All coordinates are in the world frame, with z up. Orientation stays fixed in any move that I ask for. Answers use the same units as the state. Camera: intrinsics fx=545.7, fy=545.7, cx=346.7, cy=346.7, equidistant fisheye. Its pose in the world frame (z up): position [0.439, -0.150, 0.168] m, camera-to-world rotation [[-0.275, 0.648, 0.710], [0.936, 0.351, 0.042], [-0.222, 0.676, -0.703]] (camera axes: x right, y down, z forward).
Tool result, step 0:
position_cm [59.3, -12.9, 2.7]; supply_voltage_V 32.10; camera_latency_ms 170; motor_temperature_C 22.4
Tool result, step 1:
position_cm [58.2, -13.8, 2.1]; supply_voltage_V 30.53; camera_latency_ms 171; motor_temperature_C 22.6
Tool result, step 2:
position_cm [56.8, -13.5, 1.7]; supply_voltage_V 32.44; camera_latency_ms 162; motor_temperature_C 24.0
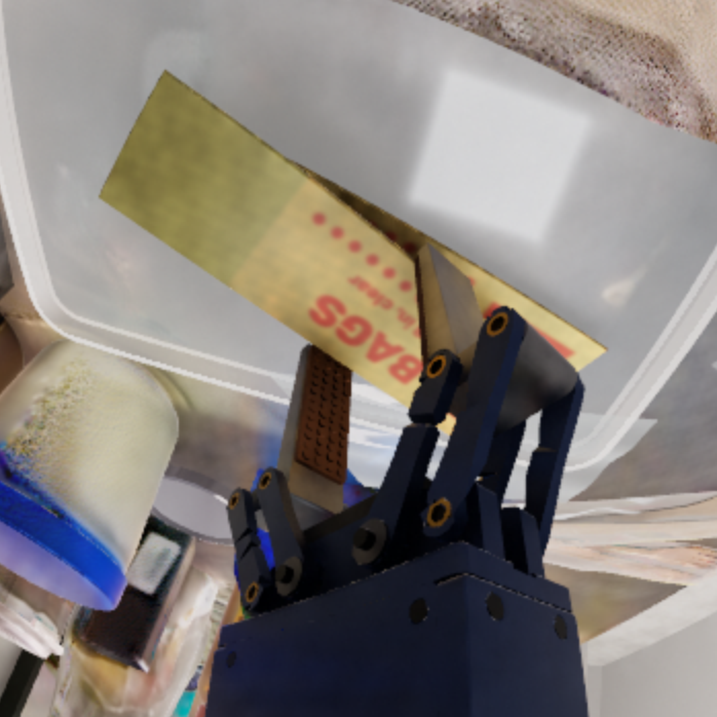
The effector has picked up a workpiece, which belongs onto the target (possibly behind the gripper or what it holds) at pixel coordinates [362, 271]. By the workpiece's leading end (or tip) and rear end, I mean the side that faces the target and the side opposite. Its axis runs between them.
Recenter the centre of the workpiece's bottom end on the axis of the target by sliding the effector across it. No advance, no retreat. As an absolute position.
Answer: [56.6, -13.6, 1.7]
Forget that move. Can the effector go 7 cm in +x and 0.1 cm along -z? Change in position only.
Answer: [7.0, 0.0, -0.1]
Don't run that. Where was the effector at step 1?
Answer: [58.2, -13.8, 2.1]
